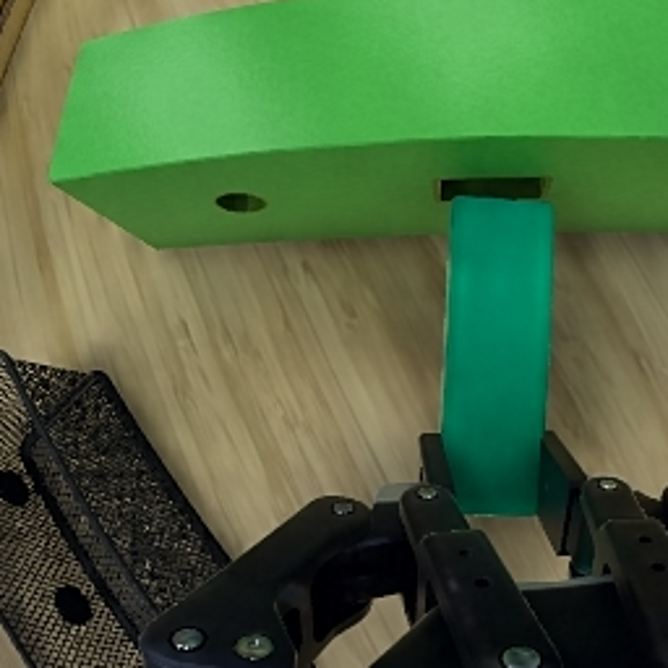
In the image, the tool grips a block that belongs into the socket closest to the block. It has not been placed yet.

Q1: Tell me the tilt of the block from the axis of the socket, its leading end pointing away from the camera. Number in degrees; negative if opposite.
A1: -8
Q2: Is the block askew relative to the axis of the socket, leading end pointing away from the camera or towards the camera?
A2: towards
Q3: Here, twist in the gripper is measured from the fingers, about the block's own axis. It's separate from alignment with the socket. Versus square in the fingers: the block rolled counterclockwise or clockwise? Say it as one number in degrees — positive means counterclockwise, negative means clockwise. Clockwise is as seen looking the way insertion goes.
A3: 2
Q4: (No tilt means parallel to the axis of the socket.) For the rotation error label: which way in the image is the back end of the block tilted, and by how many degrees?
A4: Left, 4°
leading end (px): (500, 203)
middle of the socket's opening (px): (491, 189)
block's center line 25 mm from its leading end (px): (498, 287)
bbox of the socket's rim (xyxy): [438, 177, 546, 201]
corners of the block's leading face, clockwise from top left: (453, 194), (554, 201), (543, 212), (449, 205)
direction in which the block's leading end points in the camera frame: [0.05, -1.00, 0.04]
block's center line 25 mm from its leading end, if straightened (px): (505, 285)
